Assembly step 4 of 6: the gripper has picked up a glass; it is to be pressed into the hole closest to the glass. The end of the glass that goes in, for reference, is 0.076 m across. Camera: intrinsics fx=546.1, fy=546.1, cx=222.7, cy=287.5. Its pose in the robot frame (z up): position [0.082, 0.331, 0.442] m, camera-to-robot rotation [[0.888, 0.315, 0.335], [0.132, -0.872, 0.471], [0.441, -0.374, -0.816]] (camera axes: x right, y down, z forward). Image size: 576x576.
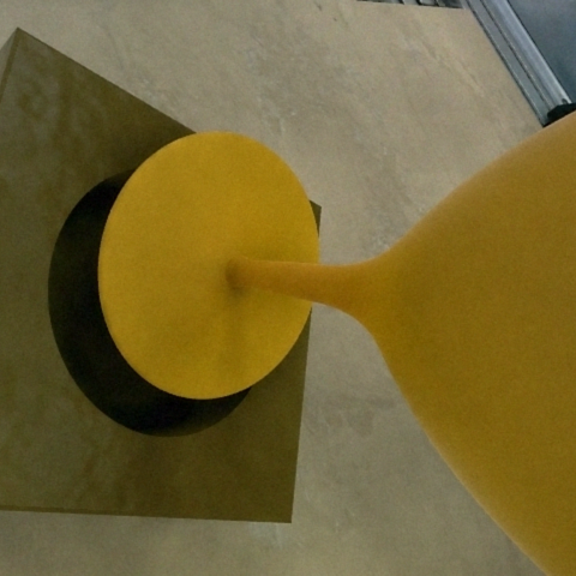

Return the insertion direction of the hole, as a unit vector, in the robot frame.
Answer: [-0.29, 0.15, -0.95]
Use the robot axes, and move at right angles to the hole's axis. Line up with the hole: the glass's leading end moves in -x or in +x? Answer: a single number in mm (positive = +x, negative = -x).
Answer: -3.7
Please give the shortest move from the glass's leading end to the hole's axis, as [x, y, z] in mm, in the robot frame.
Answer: [-3.7, -9.3, -0.4]
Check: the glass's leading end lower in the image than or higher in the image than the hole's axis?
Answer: Higher
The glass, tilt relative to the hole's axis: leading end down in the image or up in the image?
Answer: Up
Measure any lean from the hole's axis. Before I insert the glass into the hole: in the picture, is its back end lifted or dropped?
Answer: Dropped
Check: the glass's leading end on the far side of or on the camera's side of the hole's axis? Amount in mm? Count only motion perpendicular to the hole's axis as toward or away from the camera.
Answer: 8.1 mm to the far side
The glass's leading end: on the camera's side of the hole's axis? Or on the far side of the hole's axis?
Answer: Far side
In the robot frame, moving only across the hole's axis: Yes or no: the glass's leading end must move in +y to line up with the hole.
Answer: No
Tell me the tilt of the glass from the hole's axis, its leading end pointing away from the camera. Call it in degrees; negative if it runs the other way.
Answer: 7
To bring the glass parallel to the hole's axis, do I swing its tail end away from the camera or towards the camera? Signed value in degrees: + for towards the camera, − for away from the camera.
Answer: -7
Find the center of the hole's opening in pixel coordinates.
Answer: (177, 298)
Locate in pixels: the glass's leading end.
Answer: (220, 268)
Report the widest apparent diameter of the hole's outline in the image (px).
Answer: 271
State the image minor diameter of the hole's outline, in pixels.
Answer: 220
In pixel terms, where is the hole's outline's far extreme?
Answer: (267, 277)
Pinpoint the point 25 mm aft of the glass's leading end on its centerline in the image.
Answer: (278, 277)
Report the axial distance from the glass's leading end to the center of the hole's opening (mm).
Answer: 12.6
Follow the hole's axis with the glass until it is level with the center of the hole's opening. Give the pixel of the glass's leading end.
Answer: (194, 274)
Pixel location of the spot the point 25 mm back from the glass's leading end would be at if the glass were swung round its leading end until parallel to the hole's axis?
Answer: (284, 252)
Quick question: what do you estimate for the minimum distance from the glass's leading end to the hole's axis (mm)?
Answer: 10.0
